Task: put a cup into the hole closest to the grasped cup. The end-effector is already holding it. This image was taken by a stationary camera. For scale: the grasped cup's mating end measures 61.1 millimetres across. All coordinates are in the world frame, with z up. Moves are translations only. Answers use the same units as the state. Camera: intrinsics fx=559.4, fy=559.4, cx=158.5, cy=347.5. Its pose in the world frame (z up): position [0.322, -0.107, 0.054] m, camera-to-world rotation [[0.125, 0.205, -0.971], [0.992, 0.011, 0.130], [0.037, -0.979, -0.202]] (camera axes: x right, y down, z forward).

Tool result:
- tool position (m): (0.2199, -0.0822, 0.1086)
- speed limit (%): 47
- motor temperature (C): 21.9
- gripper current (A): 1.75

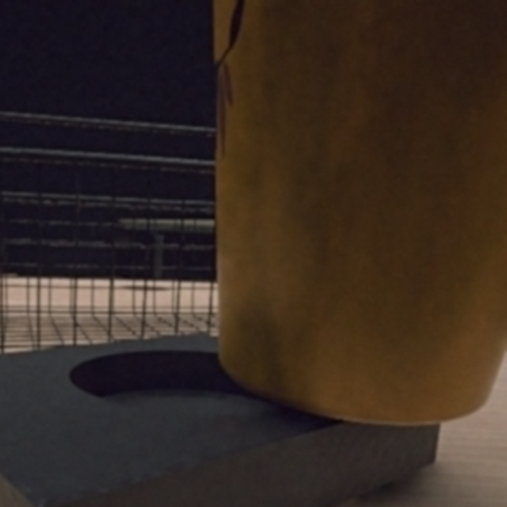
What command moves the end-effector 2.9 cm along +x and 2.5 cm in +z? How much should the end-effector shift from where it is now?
(0.0290, 0.0000, 0.0250)
